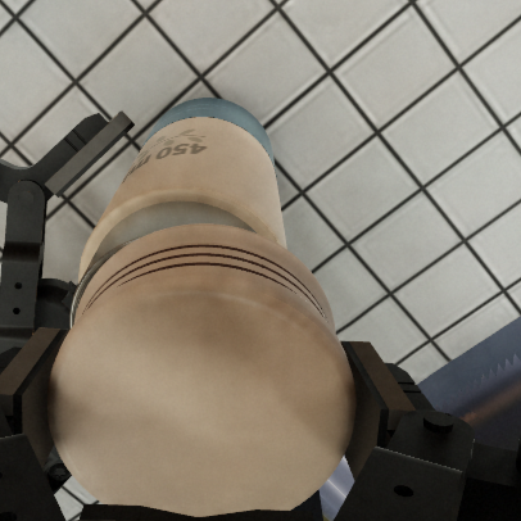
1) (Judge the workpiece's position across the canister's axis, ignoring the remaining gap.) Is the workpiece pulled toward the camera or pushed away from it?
pulled

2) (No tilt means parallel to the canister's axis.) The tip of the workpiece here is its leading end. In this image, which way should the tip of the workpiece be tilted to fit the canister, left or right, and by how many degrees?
Right, 2 degrees

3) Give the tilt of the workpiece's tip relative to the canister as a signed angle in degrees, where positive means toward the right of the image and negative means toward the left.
-2°

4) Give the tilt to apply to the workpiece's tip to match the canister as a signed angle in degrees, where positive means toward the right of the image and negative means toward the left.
+2°

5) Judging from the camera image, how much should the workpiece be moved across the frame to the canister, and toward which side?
7.6 mm toward the left

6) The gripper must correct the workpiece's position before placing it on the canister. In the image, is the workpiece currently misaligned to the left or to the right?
To the right
